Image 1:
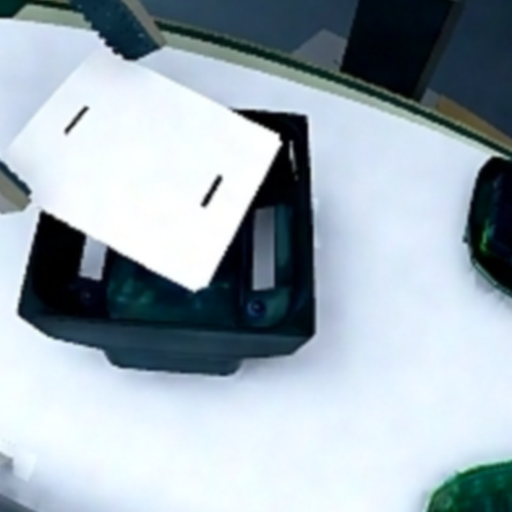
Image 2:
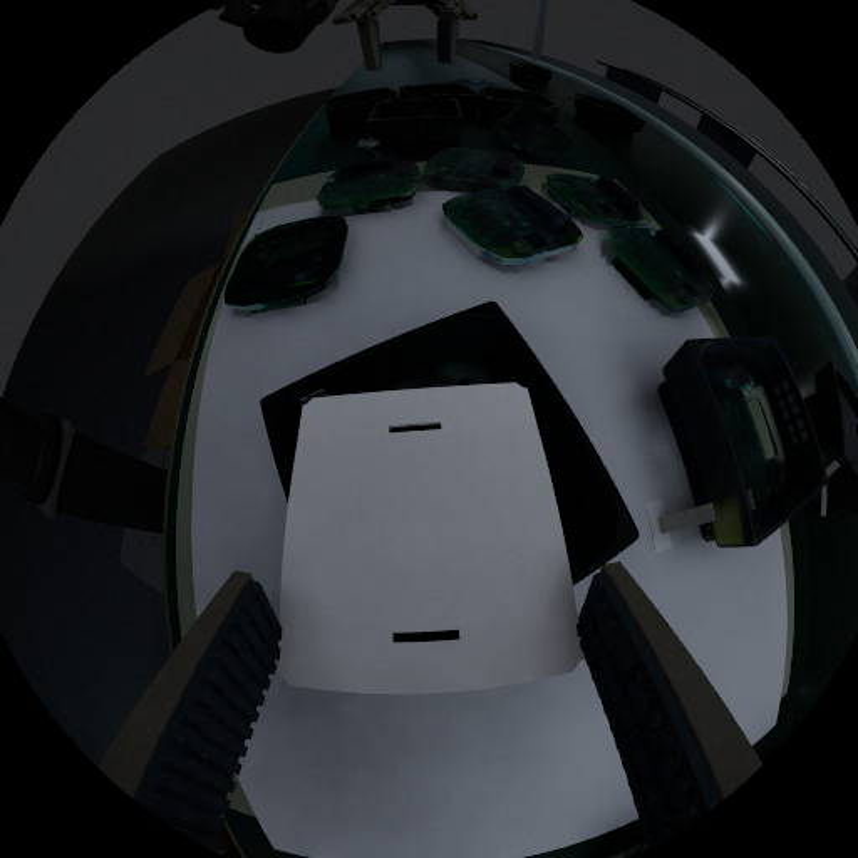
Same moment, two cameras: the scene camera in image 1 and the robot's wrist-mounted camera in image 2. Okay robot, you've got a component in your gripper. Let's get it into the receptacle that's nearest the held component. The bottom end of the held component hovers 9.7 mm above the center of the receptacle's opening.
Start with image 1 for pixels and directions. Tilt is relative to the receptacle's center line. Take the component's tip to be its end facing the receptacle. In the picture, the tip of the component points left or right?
left
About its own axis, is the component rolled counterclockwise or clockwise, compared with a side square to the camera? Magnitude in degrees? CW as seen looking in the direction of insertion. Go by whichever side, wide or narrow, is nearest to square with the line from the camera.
Clockwise, 23°
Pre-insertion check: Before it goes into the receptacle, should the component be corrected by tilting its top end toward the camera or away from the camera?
Its top end should be tilted 8° away from the camera.
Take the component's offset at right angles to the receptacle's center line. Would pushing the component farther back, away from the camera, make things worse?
Yes
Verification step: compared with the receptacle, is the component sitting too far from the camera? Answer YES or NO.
YES
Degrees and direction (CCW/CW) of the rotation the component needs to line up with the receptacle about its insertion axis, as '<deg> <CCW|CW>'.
22 CCW
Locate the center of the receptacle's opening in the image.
(174, 200)
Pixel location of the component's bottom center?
(141, 154)
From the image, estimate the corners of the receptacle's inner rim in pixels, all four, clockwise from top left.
(76, 108), (302, 117), (309, 330), (22, 310)
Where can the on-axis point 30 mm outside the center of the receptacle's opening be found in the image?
(168, 141)
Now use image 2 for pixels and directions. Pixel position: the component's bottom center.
(419, 523)
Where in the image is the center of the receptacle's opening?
(440, 469)
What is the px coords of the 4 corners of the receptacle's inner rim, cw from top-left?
(264, 402), (492, 304), (634, 534), (369, 675)
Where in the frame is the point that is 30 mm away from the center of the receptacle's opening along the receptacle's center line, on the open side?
(441, 432)
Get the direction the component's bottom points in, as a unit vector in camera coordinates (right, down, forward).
[0.04, 0.55, 0.84]
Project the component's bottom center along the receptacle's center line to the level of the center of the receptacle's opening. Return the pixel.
(421, 525)
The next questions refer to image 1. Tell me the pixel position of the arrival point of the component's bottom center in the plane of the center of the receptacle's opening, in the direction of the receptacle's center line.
(145, 172)
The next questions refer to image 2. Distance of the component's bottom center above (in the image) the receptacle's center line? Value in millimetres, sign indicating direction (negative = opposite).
-15.1
